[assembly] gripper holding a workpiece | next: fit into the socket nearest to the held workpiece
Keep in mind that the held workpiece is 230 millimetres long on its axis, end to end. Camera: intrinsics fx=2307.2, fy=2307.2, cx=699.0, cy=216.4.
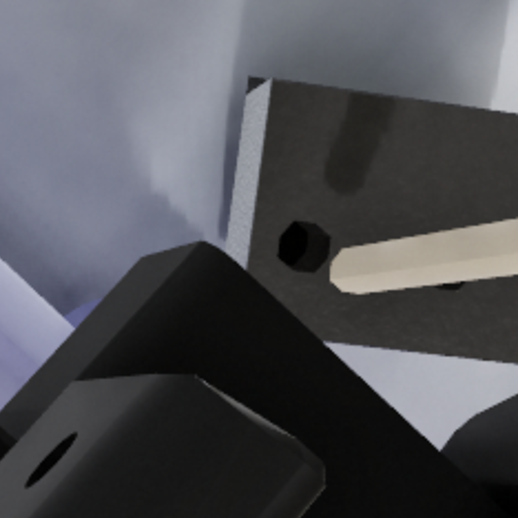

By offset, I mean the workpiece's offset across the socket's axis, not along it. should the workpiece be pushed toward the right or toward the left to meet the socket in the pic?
toward the left
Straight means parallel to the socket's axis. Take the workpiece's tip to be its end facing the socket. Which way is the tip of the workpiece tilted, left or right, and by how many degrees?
Left, 13 degrees
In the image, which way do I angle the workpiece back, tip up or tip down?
Tip up
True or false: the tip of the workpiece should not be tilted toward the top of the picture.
False
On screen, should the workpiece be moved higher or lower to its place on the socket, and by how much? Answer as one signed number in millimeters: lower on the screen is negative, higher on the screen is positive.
+2.9 mm
